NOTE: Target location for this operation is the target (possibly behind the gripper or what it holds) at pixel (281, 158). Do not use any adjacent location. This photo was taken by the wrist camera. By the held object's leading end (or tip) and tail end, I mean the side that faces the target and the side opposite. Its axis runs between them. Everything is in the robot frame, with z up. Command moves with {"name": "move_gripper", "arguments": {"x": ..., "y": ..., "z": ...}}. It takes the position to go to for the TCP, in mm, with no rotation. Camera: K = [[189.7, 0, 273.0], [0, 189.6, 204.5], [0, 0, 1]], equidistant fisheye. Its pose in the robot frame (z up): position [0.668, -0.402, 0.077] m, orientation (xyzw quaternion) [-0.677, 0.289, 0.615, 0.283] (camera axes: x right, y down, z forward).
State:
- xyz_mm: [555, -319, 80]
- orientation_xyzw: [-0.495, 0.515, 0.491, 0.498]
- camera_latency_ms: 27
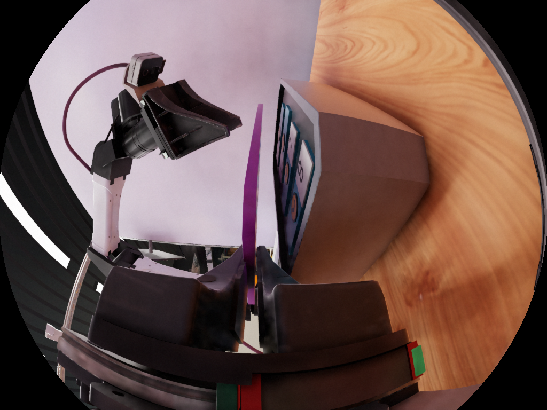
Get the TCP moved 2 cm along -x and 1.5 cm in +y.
{"name": "move_gripper", "arguments": {"x": 535, "y": -304, "z": 80}}

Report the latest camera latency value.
27 ms
